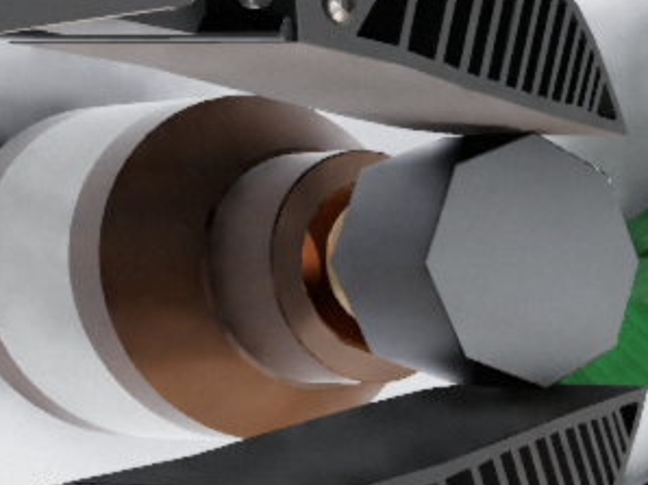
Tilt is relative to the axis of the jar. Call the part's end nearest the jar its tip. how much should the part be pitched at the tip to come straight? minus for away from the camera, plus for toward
+8°
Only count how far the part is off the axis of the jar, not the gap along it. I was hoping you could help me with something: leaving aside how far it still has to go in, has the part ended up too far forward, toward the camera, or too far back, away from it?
forward
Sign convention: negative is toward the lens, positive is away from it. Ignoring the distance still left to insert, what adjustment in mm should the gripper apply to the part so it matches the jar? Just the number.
10.1
